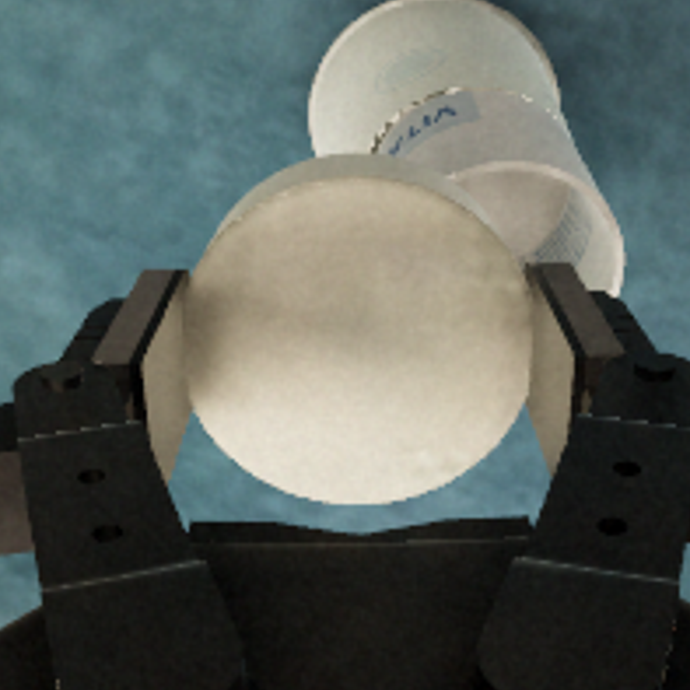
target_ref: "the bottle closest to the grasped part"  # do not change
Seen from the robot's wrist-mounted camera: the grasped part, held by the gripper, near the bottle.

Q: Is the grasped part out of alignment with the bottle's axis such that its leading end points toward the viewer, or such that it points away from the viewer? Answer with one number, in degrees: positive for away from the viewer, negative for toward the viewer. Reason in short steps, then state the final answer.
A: If it were straight, the grasped part would be seen about 31° from end-on
It's seen about 22° from end-on
Its back end leans 31 - 22 = 9° toward the viewer, so its leading end points away from the viewer
Answer: 9
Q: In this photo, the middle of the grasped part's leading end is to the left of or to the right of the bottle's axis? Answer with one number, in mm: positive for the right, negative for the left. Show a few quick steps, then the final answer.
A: Leading end at [357, 306], bottle at [504, 276]
Gap along the axis ≈ 24.6 mm
Pushed straight on, it lands at [353, 239]
Its miss has a component of 140.9 px to the left
Scale that way ≈ 5.23 px/mm
Offset = 140.9 / 5.23 = 26.9 mm
Answer: -26.9
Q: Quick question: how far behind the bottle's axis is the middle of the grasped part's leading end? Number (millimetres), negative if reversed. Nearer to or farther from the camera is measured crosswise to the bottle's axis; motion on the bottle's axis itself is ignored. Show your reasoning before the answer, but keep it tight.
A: Leading end at [357, 306], bottle at [504, 276]
Gap along the axis ≈ 24.6 mm
Pushed straight on, it lands at [353, 239]
Its miss has a component of 65.0 px toward the viewer
Scale that way ≈ 4.59 px/mm
Offset = 65.0 / 4.59 = 14.2 mm
Answer: -14.2
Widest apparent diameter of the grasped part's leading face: 316 px
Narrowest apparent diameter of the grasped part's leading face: 292 px
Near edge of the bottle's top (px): [486, 162]
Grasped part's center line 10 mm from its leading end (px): [357, 330]
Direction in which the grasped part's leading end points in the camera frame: [0.03, -0.27, 0.96]
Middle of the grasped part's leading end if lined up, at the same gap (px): [526, 345]
